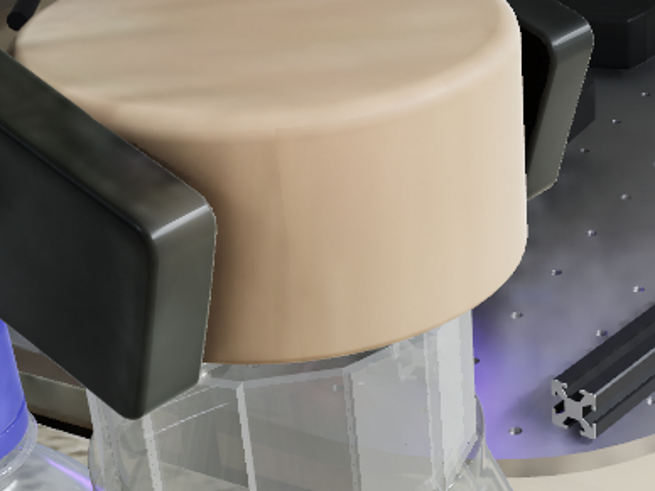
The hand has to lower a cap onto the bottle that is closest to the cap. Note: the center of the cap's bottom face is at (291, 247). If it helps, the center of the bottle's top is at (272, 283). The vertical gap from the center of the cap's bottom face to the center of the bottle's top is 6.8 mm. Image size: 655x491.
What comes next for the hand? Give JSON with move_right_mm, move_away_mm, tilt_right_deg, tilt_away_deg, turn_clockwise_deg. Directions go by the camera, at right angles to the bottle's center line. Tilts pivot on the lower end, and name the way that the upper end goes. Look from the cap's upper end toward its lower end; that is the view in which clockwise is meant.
{"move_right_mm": -2.3, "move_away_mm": 5.5, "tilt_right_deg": 0, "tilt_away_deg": -1, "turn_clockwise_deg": 0}
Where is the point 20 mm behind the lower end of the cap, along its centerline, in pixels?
(269, 54)
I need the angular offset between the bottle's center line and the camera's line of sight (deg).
61.8°
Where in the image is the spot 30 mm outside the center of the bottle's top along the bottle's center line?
(239, 3)
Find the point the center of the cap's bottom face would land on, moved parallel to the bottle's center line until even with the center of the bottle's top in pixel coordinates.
(298, 306)
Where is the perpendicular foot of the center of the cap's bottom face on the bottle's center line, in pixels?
(265, 224)
